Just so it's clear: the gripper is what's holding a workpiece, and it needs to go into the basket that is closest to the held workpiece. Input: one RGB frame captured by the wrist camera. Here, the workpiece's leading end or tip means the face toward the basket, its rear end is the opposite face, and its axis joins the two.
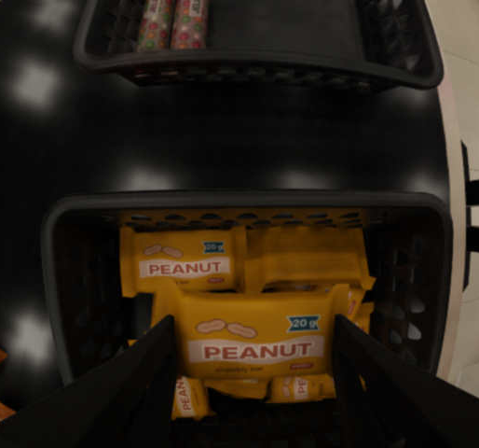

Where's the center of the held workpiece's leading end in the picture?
(254, 330)

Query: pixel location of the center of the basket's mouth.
(261, 370)

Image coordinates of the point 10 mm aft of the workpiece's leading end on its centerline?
(256, 342)

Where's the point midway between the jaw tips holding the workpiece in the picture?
(255, 327)

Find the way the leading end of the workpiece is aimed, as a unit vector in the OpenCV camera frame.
[-0.07, -0.07, 0.99]

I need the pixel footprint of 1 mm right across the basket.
2.3

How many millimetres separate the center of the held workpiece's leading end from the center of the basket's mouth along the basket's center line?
6 mm

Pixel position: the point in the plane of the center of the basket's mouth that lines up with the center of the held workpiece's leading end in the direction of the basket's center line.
(253, 325)

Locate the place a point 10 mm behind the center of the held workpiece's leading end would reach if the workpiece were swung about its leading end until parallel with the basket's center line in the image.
(256, 341)

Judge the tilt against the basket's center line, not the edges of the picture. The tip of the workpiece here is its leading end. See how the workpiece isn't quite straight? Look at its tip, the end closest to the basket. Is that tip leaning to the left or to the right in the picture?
Right

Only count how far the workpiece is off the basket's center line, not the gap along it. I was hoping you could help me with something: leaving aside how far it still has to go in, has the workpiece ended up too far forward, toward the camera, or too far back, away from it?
forward

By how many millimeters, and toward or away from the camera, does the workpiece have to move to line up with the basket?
22 mm away from the camera.

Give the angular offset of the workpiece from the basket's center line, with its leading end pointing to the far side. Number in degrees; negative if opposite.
-3
